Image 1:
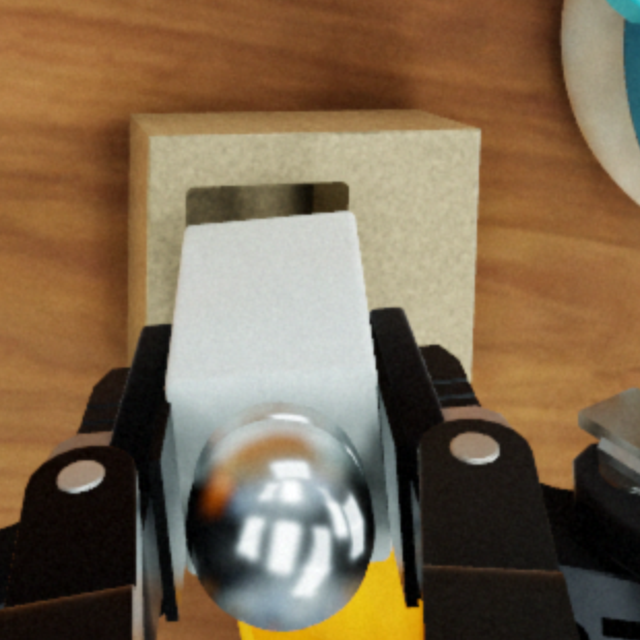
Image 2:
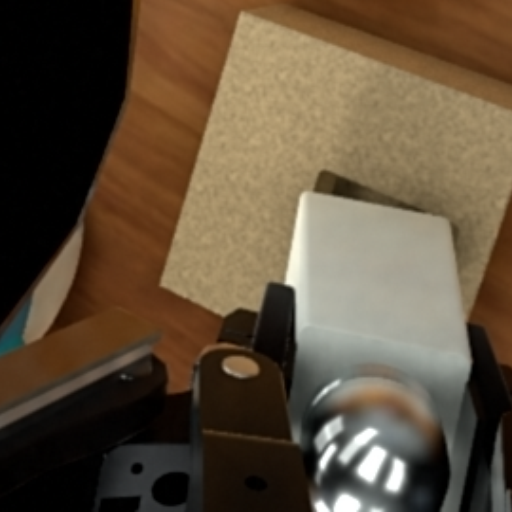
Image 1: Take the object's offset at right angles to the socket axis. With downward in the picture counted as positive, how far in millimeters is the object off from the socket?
+3 mm
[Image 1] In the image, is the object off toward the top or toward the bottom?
Bottom
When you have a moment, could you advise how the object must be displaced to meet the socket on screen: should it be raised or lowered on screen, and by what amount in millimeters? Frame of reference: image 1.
Raised, 3 mm
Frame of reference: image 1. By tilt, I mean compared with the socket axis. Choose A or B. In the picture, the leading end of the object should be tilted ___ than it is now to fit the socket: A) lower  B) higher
A
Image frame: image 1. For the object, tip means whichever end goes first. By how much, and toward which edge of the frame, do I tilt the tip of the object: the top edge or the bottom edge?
2° toward the bottom edge
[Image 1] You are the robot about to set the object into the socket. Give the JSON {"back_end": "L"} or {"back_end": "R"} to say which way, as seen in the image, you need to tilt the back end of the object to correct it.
{"back_end": "R"}
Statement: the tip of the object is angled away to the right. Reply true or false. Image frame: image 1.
true
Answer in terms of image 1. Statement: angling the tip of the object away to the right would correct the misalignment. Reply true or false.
false
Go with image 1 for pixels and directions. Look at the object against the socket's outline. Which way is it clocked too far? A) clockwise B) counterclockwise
B
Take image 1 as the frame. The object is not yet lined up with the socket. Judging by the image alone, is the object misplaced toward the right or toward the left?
Toward the left
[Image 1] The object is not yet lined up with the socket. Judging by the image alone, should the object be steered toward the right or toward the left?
Toward the right
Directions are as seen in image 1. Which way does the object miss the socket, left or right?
left
